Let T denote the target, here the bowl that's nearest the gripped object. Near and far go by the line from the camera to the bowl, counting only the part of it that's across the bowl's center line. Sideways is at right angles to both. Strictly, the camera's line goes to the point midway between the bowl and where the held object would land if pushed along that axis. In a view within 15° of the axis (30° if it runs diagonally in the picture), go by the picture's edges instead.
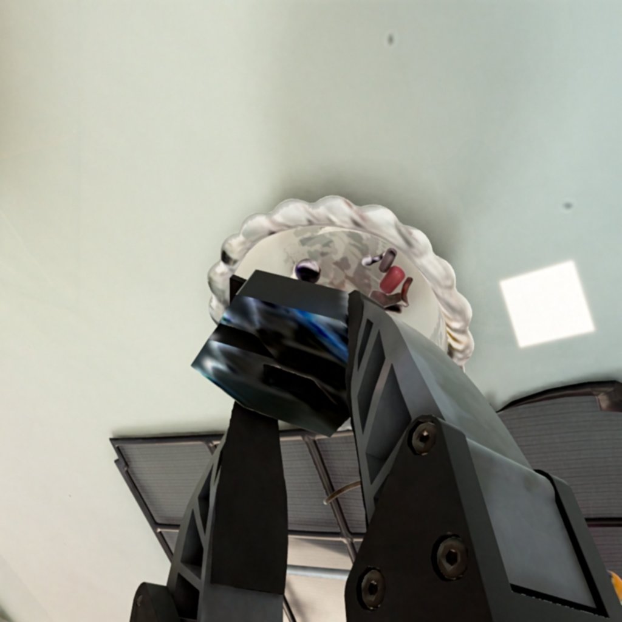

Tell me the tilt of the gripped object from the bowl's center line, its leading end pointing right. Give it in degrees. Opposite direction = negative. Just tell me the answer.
-1
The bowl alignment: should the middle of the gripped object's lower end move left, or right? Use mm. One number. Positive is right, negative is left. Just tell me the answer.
+7.9
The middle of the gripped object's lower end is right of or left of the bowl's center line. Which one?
Left
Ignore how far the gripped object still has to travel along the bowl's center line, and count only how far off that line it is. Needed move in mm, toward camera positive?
-1.3 mm
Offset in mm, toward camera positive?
1.3 mm
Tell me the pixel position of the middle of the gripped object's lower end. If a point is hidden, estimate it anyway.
(300, 336)
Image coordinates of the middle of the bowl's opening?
(330, 332)
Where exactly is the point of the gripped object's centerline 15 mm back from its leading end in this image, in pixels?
(285, 364)
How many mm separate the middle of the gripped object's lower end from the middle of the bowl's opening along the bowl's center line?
11.7 mm
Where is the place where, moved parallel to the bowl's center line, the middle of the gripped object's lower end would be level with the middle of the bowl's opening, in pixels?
(310, 318)
